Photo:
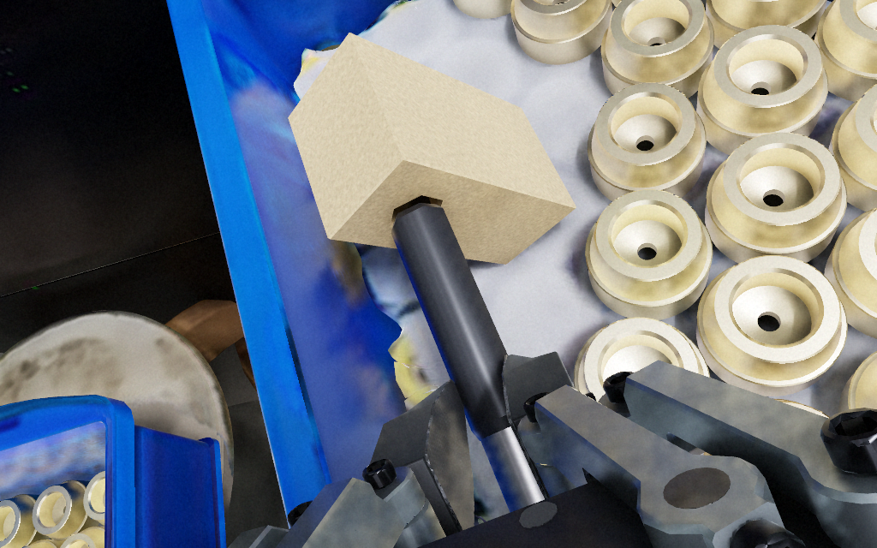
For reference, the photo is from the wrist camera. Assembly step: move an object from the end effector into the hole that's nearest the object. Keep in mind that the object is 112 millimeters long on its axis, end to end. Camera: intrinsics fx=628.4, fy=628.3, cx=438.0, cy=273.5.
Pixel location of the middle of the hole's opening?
[416, 213]

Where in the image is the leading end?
[414, 214]

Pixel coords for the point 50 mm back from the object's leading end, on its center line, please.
[481, 373]

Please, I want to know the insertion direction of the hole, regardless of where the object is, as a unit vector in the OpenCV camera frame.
[-0.34, -0.83, 0.43]

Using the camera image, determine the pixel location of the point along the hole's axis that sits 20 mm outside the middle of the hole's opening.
[439, 269]

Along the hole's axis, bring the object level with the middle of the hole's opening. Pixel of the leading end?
[412, 211]

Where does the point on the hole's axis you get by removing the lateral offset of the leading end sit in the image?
[417, 216]

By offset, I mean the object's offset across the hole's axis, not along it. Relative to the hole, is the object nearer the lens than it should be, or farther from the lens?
Nearer

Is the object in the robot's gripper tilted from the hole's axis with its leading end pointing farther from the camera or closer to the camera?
Closer

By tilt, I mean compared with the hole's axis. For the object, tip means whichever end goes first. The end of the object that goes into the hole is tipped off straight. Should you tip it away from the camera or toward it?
away

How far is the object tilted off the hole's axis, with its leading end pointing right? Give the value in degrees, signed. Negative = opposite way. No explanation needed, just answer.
-1
